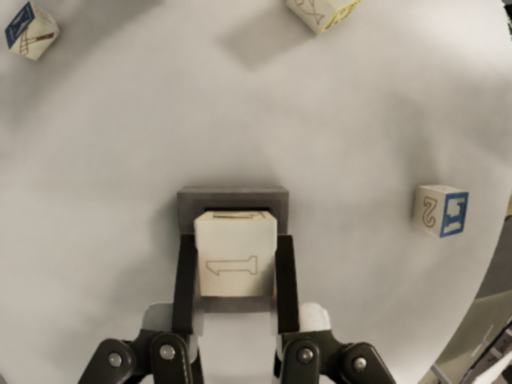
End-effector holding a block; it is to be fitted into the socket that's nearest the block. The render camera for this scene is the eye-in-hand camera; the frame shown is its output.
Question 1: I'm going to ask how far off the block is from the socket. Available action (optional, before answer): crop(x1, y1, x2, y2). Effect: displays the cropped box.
crop(180, 170, 310, 300)
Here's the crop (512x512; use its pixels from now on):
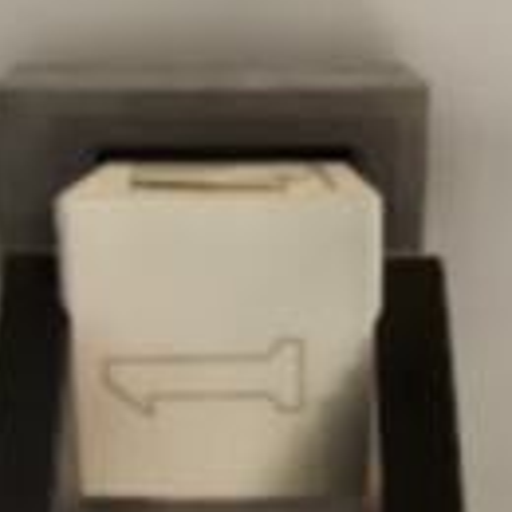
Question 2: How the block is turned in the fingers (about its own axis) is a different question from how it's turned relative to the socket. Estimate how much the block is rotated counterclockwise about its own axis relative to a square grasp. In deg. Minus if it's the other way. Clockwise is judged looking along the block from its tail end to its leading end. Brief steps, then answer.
Across its leading end, its midline runs from (106, 283) to (346, 280)
Square in the fingers, that would run from (106, 280) to (346, 283)
So it's rolled about 1° counterclockwise
Final answer: +1
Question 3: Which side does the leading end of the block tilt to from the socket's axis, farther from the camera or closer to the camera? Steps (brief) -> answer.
If it were straight, the block would be seen about 22° from end-on
It's seen about 13° from end-on
Its tail end leans 22 - 13 = 9° closer to the camera, so its leading end points farther from the camera
Final answer: farther
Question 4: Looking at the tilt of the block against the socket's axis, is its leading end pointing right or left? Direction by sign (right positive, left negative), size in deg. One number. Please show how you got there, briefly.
Leading end at (226, 283)
30 mm back along its center line: (221, 357)
If it were straight, that would be at (228, 402)
The difference has a component of 6.1 px left
At about 10.78 px/mm, that's 6.1 / 10.78 = 0.6 mm
Its tail end leans asin(0.6 / 30) = 1° that way, so its leading end points right
Final answer: +1
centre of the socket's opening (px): (225, 280)
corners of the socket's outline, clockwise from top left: (82, 146), (364, 145), (356, 396), (98, 399)
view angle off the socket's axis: 22°
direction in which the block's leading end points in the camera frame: [-0.06, -0.02, 1.00]
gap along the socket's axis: 5.2 mm
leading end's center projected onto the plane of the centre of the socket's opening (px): (225, 268)
